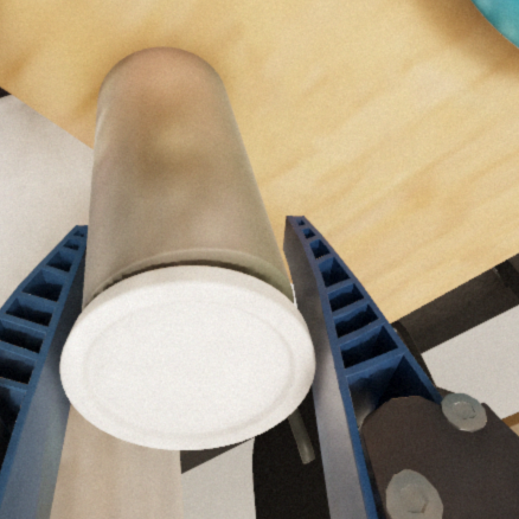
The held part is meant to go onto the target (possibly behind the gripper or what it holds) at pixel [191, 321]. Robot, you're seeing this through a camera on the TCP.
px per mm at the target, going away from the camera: 3.1
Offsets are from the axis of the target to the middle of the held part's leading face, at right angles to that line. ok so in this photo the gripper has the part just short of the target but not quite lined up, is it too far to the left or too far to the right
too far to the left
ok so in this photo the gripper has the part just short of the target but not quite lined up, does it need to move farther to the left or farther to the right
farther to the right
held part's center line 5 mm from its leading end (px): (190, 380)
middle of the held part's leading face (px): (190, 356)
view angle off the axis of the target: 56.5°
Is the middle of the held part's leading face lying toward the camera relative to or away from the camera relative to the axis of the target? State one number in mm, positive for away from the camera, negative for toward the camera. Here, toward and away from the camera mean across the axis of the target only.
2.0
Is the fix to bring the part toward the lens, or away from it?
Toward the lens, 2.0 mm.
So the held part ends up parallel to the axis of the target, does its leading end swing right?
no
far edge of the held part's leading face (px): (197, 426)
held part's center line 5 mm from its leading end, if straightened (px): (193, 383)
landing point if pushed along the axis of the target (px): (187, 328)
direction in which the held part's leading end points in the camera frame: [-0.04, -0.52, 0.85]
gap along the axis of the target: 5.6 mm
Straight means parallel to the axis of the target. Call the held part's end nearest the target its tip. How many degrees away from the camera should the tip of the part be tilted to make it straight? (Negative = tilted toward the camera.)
-10.3°
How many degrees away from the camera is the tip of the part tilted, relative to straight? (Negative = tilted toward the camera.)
10.3°
